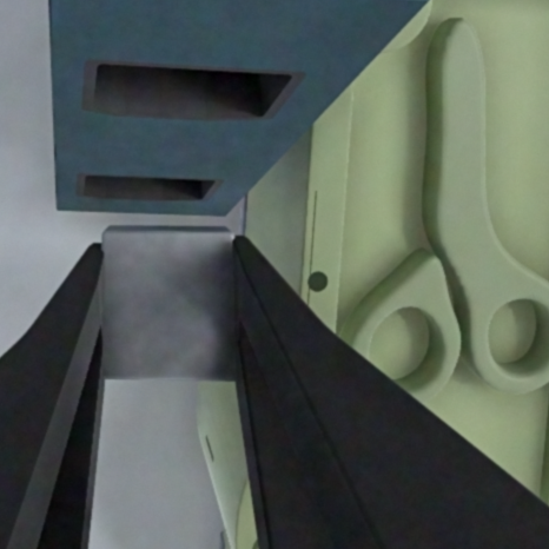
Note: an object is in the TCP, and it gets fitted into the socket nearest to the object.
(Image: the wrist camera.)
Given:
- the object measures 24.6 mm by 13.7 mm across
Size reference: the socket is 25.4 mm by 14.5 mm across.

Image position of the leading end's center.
[167, 228]
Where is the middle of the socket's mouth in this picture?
[146, 189]
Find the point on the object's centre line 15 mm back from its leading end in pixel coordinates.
[168, 309]
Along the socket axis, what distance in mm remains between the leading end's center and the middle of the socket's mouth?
8 mm
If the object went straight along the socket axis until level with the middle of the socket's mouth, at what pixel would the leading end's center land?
[166, 188]
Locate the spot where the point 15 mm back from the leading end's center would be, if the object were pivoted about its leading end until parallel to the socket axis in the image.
[169, 311]
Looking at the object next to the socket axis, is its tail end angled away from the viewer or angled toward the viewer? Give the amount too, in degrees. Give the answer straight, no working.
19° away
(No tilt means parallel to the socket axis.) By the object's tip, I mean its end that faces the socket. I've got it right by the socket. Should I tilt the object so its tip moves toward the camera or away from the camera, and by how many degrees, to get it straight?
Tip away from the camera, 19°
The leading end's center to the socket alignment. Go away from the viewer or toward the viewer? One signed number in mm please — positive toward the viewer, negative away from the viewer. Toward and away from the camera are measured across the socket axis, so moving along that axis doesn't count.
-1
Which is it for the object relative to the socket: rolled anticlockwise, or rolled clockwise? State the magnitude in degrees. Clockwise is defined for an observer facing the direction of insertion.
9° anticlockwise
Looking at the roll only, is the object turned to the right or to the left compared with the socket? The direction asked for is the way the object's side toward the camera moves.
left
